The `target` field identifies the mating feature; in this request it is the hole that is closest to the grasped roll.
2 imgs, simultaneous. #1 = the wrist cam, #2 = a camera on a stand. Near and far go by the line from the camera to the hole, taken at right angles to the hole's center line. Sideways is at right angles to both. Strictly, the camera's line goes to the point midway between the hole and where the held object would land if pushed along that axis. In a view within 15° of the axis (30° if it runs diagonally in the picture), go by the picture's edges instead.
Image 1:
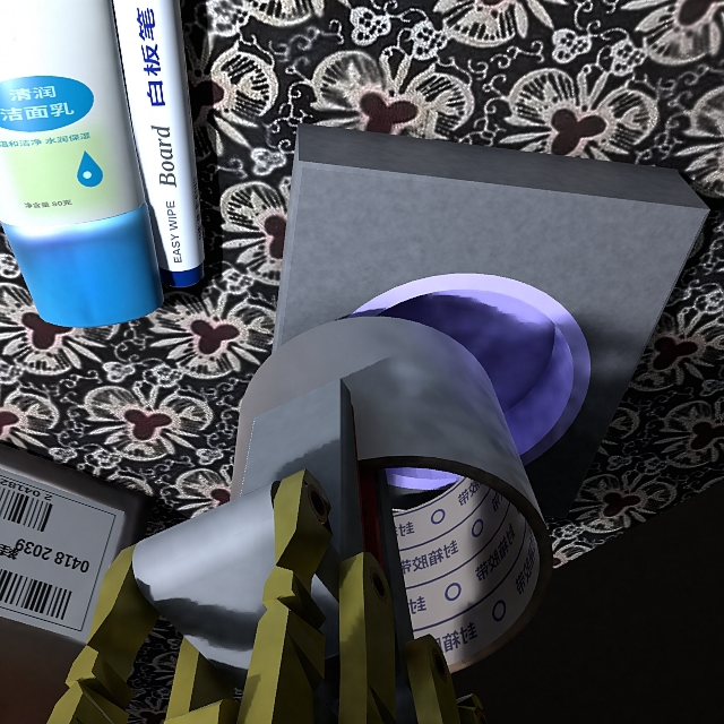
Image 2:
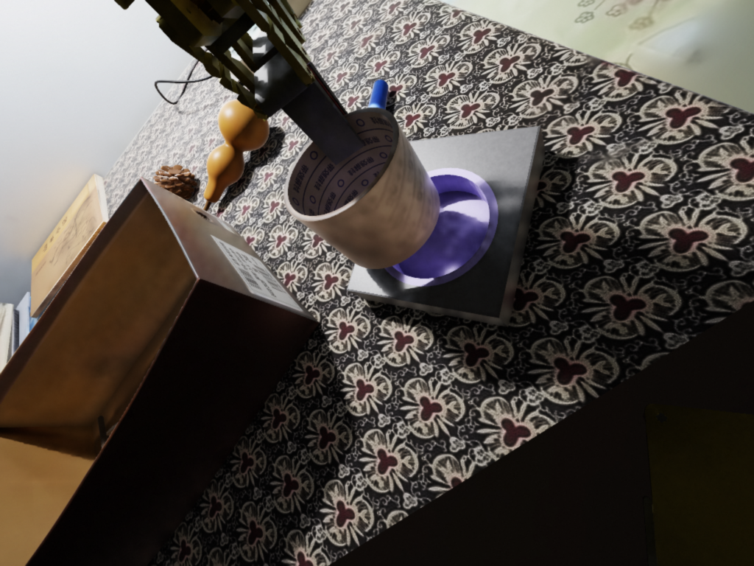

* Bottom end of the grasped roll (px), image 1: [370, 428]
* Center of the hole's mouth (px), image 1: [449, 393]
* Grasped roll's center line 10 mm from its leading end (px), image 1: [372, 449]
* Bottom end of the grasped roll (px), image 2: [387, 218]
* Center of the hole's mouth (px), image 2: [431, 225]
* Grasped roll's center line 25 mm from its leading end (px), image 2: [369, 198]
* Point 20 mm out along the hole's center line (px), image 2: [419, 211]
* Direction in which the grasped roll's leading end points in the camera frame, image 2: [0.50, 0.39, 0.77]
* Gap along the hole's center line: 15.3 mm
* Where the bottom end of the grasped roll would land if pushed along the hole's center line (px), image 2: [397, 228]
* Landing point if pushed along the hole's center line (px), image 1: [366, 395]
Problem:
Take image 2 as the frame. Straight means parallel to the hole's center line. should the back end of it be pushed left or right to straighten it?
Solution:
left
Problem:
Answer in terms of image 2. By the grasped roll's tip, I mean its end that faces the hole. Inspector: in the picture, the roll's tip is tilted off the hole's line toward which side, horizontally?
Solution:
Left
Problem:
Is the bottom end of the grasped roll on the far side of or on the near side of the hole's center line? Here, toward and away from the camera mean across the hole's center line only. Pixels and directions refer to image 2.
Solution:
Far side
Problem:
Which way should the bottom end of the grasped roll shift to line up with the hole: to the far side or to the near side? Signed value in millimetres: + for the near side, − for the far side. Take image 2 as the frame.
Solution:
19.6
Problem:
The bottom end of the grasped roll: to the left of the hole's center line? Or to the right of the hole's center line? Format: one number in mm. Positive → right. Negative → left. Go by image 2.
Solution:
-18.7
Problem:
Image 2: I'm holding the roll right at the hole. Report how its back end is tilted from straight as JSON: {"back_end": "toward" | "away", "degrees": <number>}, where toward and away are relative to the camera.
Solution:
{"back_end": "away", "degrees": 4}
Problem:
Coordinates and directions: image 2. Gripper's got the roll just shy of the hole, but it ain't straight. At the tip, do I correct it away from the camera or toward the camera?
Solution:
Away
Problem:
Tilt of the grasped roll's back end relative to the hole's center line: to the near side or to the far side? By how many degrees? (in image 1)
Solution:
5 degrees to the near side
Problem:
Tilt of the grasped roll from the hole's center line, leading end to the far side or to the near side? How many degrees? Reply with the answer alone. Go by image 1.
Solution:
5 degrees to the far side
